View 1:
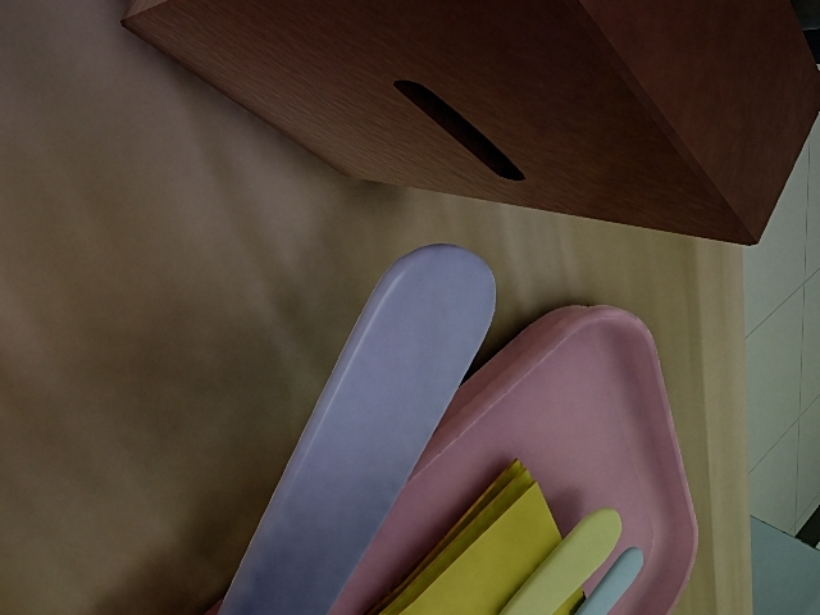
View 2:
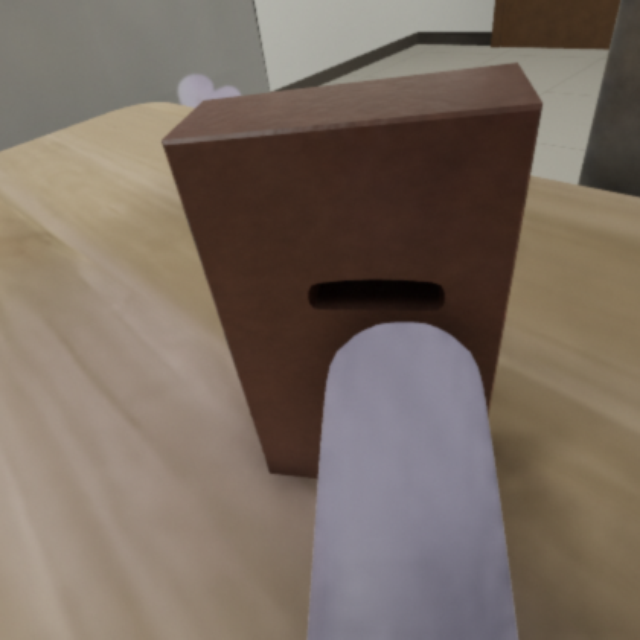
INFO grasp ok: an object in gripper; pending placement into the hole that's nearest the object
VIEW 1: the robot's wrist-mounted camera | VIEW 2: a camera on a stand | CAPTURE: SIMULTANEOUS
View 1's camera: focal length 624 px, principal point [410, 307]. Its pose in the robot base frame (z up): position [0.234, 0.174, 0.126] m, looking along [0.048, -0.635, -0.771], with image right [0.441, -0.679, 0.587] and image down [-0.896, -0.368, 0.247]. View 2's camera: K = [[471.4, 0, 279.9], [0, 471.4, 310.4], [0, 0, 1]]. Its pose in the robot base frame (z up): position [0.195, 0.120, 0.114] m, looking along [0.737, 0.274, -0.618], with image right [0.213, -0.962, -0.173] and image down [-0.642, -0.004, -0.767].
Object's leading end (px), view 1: [472, 252]
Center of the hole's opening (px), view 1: [466, 135]
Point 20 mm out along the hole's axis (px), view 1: [397, 274]
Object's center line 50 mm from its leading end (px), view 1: [282, 592]
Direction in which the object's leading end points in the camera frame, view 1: [0.49, -0.87, -0.02]
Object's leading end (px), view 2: [404, 325]
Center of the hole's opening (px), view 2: [373, 295]
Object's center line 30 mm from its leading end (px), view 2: [400, 543]
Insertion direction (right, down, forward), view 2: [0.21, -0.64, 0.74]
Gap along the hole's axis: 13.4 mm
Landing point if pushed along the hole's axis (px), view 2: [406, 271]
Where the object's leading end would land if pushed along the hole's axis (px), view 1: [517, 159]

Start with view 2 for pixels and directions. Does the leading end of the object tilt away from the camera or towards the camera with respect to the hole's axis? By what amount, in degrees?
Towards, 5.0°

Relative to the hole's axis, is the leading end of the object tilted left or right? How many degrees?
Left, 0.7°

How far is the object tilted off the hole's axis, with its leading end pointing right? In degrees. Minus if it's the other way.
-0.7

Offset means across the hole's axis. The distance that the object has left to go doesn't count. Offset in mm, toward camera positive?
5.3 mm

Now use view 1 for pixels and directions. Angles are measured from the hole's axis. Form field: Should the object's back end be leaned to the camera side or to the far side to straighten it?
The back end should be leaned 4.1° to the camera side.

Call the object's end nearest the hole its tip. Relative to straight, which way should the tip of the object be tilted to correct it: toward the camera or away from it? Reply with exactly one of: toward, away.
away
